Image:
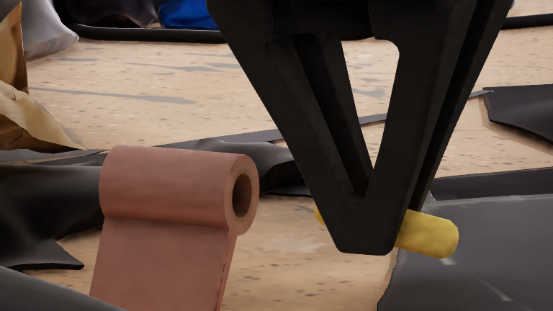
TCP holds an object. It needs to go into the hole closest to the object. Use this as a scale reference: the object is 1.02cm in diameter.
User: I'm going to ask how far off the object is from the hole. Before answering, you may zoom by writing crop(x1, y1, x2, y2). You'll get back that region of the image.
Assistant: crop(170, 1, 480, 311)
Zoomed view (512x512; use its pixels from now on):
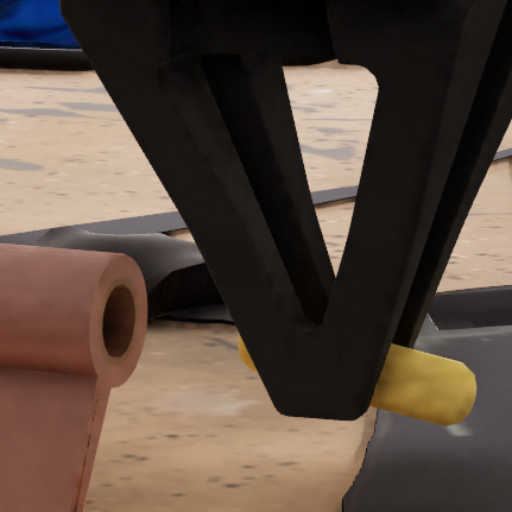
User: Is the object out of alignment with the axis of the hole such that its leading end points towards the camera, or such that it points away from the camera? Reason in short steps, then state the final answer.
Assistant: If it were straight, the object would be seen about 67° from end-on
It's seen about 69° from end-on
Its rear end leans 69 - 67 = 2° away from the camera, so its leading end points towards the camera
So: towards
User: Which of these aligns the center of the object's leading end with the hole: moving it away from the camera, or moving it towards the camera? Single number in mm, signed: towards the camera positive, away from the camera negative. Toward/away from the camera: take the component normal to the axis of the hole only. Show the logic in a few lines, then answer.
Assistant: Leading end at [244, 337], hole at [118, 321]
Gap along the axis ≈ 21.2 mm
Pushed straight in, it lands at [125, 326]
Its miss has a component of 7.2 px away from the camera
Scale that way ≈ 2.63 px/mm
Offset = 7.2 / 2.63 = 2.7 mm
So: +2.7
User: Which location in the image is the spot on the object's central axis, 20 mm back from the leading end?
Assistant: [358, 368]
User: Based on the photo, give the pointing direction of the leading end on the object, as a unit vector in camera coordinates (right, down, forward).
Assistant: [-0.90, -0.24, 0.38]
